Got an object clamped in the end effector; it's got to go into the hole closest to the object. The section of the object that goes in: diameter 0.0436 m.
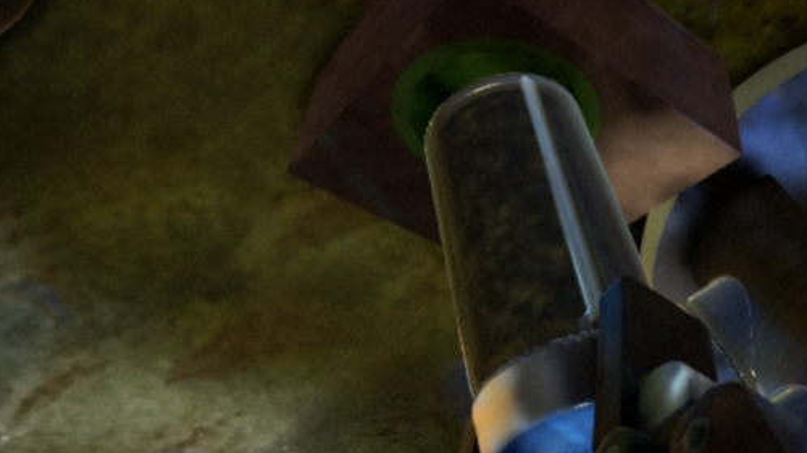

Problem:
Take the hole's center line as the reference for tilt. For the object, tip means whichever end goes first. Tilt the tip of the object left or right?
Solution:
Right
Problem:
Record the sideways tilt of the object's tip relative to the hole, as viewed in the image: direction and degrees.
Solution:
Left, 15°
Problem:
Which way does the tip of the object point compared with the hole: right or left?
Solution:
Left
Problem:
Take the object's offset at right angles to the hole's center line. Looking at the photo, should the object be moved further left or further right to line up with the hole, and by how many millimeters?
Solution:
Further left, 2.2 mm
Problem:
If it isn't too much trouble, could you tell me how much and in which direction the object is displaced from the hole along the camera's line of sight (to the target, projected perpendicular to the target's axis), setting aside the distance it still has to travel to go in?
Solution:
3.1 mm toward the camera
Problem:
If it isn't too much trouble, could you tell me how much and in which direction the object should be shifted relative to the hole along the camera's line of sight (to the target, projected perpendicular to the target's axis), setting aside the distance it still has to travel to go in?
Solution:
3.1 mm away from the camera
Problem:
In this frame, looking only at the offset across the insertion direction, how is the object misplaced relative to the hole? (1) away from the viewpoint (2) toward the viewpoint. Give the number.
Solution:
2
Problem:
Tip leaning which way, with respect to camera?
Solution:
Away from the camera.
